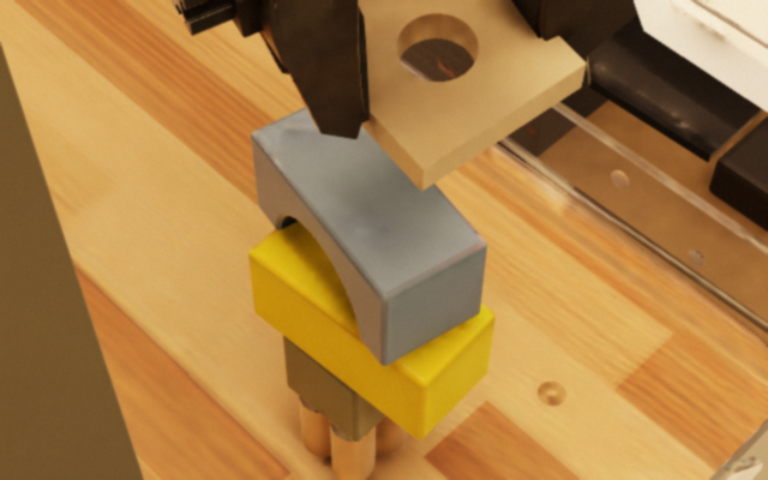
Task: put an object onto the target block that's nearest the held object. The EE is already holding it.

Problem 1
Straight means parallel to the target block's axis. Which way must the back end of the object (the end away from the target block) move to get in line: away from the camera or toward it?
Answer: Away from the camera
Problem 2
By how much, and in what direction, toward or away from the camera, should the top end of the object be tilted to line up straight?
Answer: 11° away from the camera
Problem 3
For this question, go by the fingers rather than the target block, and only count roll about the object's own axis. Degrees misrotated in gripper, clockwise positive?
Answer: -10°
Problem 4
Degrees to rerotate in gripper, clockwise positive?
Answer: +10°
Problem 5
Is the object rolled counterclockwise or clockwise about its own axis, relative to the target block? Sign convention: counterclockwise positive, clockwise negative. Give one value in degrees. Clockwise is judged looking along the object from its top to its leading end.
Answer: 4
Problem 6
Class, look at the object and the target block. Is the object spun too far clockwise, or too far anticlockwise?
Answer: anticlockwise
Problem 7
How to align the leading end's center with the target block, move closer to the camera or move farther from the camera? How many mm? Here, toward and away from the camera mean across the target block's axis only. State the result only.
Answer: 0.2 mm farther
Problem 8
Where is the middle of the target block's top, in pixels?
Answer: [365, 185]
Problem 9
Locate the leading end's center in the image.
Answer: [437, 70]
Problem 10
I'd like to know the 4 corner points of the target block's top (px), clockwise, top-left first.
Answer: [247, 130], [349, 82], [490, 243], [383, 301]
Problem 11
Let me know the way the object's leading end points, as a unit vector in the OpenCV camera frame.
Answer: [0.01, 0.44, 0.90]
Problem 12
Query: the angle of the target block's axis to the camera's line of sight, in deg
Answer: 39
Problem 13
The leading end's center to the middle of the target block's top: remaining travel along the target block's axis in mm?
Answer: 39.3 mm
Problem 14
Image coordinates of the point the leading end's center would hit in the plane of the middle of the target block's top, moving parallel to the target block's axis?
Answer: [431, 187]
